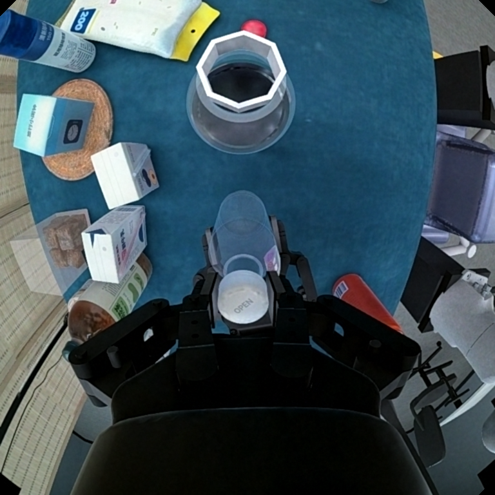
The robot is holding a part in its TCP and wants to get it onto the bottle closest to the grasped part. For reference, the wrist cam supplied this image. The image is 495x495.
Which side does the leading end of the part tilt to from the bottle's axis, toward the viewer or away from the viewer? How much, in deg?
Away, 1 degree

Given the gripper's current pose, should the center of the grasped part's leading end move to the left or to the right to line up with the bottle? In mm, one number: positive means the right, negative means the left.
1

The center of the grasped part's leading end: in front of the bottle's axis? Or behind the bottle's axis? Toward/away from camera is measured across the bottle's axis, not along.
Behind
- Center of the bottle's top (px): [243, 272]
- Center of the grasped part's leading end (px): [242, 290]
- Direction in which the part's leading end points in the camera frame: [-0.02, -0.43, 0.90]
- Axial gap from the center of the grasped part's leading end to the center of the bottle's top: 19 mm
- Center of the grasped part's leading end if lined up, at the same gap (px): [243, 287]
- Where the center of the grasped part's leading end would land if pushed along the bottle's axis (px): [242, 275]
